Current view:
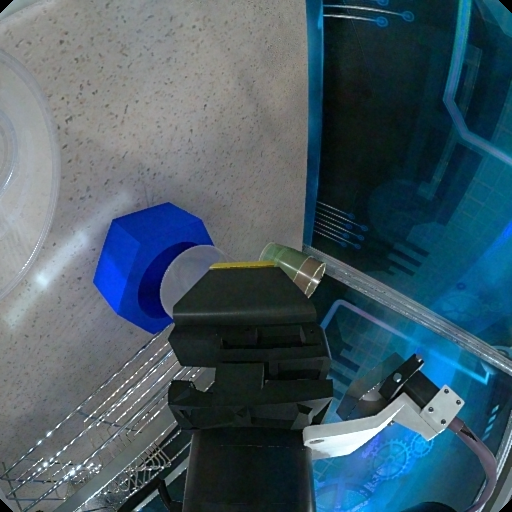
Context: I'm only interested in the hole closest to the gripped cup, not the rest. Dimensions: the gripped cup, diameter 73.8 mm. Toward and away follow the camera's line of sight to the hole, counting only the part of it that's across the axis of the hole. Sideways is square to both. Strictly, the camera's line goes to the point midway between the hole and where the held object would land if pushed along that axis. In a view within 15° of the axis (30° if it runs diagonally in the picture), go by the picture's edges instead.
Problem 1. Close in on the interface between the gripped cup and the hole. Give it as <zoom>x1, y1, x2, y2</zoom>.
<zoom>120, 210, 260, 350</zoom>
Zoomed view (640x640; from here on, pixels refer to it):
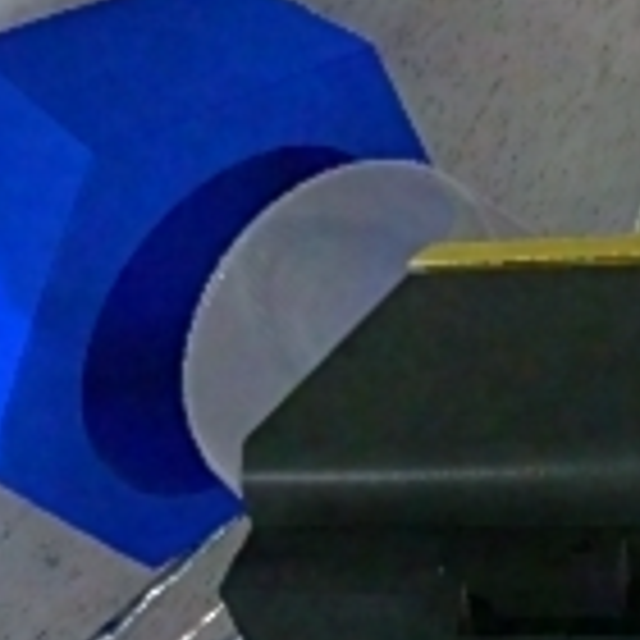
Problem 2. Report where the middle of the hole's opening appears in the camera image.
[250, 330]
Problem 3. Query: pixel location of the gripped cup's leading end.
[355, 342]
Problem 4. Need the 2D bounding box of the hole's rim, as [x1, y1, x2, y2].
[81, 146, 394, 495]
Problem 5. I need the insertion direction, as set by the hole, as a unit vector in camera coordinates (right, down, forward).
[-0.80, -0.44, 0.41]
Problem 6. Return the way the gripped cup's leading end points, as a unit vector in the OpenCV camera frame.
[-0.70, -0.33, 0.63]
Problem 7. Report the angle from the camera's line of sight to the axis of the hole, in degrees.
53°
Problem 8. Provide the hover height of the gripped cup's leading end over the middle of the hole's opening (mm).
11.8 mm
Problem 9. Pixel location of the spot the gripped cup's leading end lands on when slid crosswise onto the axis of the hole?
[291, 363]
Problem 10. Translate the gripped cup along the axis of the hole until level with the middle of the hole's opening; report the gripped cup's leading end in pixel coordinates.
[315, 312]
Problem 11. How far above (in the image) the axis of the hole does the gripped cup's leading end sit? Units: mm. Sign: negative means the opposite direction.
+10.5
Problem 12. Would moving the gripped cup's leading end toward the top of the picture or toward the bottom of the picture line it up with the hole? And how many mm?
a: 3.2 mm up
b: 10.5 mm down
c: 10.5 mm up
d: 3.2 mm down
b
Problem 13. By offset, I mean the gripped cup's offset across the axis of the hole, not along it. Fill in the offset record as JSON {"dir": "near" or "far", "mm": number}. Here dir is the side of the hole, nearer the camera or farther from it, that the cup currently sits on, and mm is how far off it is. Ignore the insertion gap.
{"dir": "far", "mm": 13.2}
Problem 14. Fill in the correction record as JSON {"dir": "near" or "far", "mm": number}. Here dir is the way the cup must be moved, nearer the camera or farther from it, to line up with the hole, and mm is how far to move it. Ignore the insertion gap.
{"dir": "near", "mm": 13.2}
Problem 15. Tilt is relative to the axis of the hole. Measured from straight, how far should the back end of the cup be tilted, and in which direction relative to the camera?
15°, away from the camera
